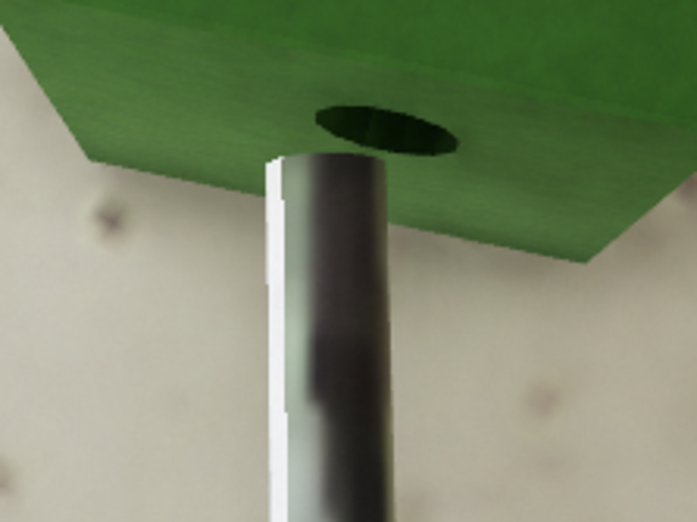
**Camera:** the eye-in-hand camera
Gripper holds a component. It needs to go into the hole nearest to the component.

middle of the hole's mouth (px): (386, 131)
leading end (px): (326, 166)
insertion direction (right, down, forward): [0.21, -0.96, 0.18]
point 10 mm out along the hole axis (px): (360, 252)
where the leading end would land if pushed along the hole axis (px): (339, 105)
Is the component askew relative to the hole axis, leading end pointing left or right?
left
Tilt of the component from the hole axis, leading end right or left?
left
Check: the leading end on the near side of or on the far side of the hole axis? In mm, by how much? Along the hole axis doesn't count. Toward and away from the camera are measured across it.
near side, 4.4 mm
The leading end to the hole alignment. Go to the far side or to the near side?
far side
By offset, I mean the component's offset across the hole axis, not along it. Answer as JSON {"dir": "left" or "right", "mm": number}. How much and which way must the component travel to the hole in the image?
{"dir": "right", "mm": 4.0}
